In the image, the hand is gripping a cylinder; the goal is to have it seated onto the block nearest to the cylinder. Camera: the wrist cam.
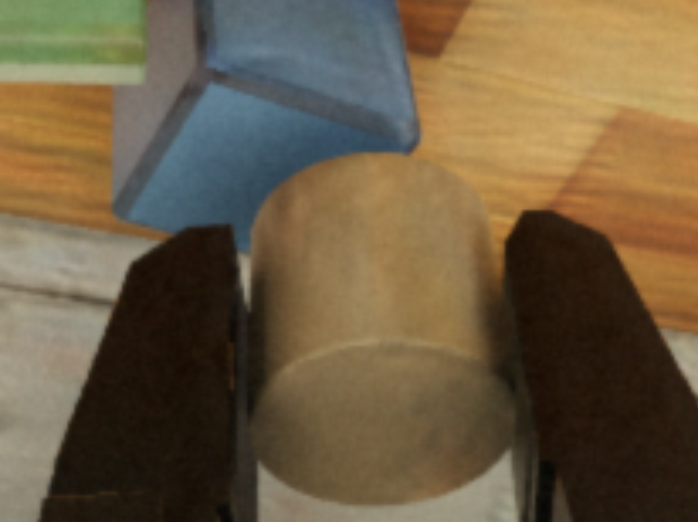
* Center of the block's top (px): (265, 181)
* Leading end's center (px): (372, 239)
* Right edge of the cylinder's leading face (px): (492, 231)
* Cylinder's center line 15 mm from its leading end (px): (377, 333)
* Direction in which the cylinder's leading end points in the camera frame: [-0.05, -0.70, 0.71]
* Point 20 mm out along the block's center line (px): (276, 309)
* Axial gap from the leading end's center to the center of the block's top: 9.9 mm
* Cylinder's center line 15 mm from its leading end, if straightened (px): (386, 339)
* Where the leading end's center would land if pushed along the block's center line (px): (363, 179)
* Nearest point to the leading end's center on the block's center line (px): (270, 242)

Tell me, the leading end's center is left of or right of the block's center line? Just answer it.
Right

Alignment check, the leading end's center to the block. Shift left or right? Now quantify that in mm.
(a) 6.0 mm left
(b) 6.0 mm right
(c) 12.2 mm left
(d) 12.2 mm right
c

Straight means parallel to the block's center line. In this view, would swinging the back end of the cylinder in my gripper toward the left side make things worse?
Yes

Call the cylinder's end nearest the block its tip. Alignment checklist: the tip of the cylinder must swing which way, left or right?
left

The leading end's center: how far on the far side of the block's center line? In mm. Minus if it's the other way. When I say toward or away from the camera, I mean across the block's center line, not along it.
1.7

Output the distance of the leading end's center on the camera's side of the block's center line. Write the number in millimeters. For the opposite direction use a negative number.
-1.7

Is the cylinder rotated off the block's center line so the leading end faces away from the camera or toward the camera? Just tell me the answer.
Away

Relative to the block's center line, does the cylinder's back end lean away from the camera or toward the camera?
Toward
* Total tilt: 6.1°
